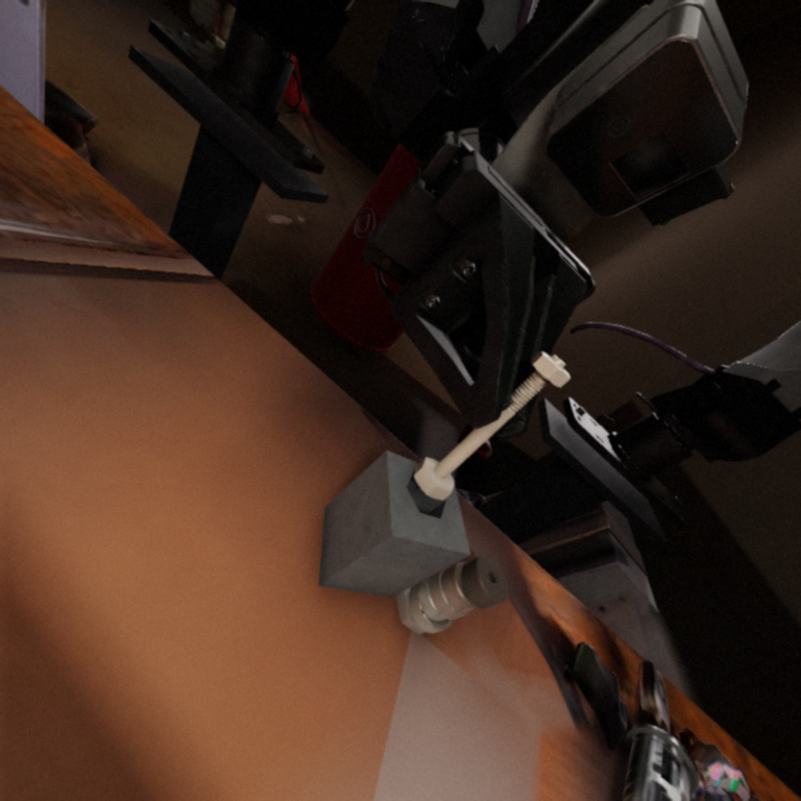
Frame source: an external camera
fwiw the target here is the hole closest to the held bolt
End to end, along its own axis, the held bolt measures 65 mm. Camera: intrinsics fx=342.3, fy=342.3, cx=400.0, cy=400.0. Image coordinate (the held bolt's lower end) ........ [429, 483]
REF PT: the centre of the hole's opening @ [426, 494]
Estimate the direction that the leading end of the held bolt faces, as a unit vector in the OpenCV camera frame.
[-0.59, 0.69, 0.42]
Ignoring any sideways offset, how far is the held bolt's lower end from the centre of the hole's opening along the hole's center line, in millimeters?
3.7 mm
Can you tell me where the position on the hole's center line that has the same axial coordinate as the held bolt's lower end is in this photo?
[432, 489]
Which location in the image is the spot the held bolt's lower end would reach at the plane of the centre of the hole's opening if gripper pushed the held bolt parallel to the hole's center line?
[423, 487]
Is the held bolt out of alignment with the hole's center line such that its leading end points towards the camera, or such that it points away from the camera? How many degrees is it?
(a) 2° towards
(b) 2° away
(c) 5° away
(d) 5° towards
d
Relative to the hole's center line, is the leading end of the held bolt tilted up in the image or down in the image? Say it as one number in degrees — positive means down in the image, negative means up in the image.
5
